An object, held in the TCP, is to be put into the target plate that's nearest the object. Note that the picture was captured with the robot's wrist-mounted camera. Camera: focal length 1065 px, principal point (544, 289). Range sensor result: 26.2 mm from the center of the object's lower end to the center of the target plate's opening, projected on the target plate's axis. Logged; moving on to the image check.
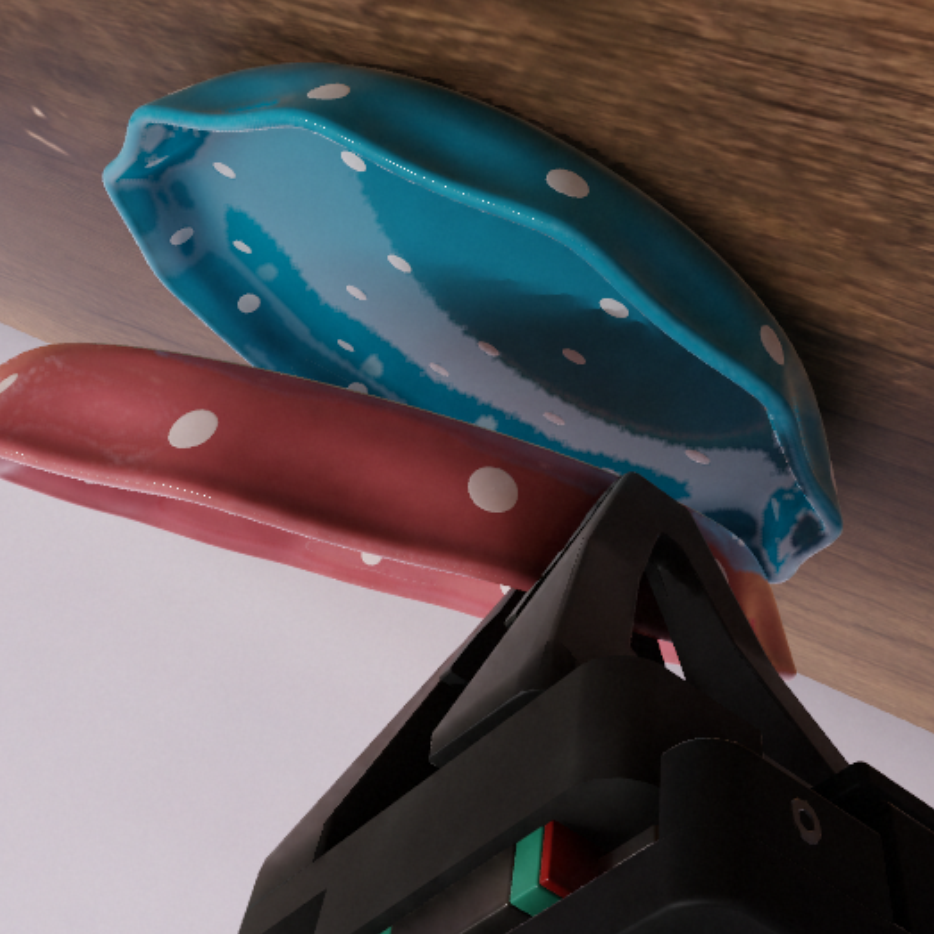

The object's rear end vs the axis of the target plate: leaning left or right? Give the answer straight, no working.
right

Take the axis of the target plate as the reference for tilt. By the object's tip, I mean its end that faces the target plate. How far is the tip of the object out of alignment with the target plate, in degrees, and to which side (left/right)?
14.4 degrees, left

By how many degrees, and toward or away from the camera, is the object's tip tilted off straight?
5.4 degrees, toward the camera.

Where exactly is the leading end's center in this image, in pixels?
(395, 472)

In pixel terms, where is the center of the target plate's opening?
(450, 386)

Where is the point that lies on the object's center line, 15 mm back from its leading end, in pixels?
(377, 533)

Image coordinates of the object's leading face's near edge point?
(443, 412)

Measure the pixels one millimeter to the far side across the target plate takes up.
1.3

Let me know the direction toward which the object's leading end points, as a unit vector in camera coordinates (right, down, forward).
[0.24, -0.91, 0.33]

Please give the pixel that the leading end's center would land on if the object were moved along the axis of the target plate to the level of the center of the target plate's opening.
(448, 383)
